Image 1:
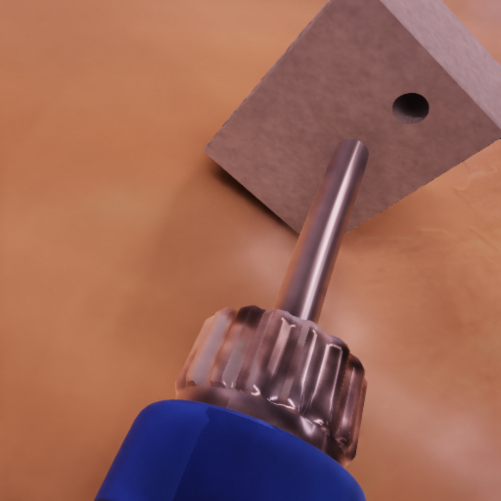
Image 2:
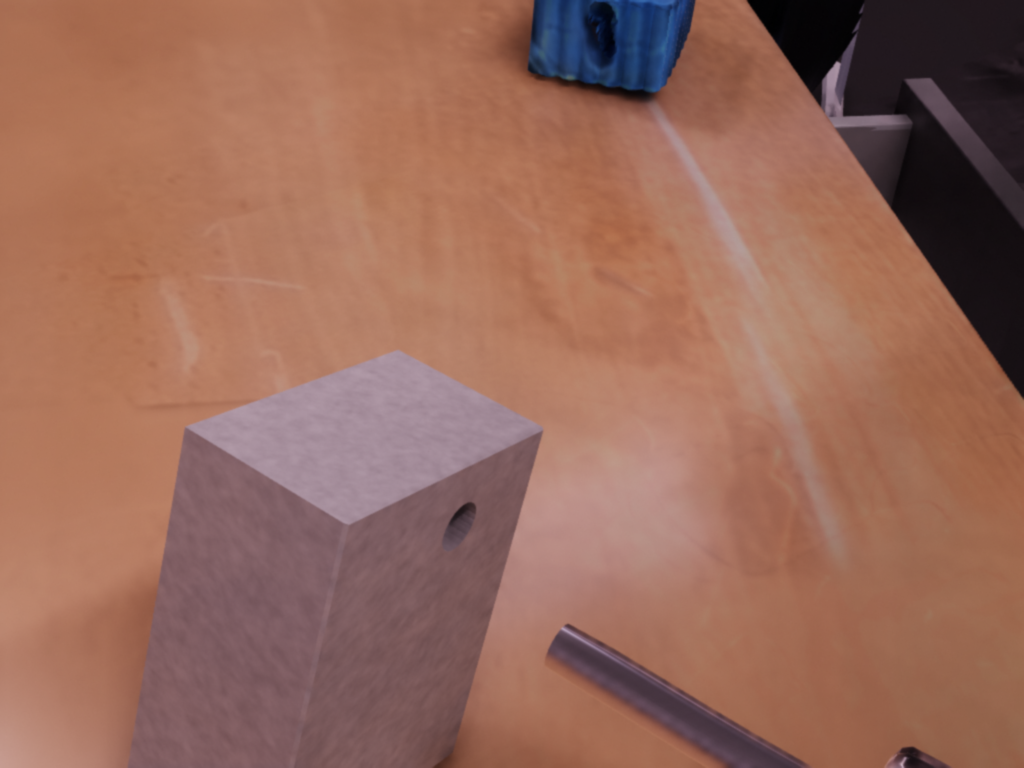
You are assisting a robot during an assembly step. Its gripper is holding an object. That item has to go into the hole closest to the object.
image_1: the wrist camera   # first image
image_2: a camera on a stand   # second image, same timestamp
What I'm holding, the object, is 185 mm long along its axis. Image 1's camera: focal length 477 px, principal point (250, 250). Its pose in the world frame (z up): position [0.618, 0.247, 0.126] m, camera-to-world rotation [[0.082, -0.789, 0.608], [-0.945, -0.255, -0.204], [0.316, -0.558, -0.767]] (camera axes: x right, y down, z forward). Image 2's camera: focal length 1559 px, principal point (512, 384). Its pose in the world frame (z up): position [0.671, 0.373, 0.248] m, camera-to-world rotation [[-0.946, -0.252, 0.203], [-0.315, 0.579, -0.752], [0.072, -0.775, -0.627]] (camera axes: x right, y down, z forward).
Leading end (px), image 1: (351, 152)
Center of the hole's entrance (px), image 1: (410, 108)
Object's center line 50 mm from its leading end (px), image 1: (292, 336)
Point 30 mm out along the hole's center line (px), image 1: (388, 173)
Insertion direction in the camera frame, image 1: [0.37, -0.67, 0.64]
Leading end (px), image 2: (556, 645)
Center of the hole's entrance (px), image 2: (459, 526)
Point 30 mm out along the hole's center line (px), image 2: (606, 612)
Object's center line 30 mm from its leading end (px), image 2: (724, 741)
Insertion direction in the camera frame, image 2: [-0.80, -0.42, 0.43]
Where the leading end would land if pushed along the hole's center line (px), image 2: (424, 565)
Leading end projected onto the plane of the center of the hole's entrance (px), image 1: (375, 98)
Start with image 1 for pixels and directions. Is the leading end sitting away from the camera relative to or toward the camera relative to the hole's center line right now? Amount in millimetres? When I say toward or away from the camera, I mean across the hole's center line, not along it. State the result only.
0.0 mm
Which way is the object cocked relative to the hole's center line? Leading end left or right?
Left
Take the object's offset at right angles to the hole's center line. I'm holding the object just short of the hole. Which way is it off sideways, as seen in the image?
Left.
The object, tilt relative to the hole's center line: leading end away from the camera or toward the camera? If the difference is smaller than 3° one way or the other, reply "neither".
Toward
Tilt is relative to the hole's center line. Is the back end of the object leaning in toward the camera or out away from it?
away
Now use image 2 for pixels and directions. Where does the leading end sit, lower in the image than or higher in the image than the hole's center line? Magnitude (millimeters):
Lower, 8.4 mm
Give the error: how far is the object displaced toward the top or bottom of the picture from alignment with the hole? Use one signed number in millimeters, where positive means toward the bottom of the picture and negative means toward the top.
+8.4 mm
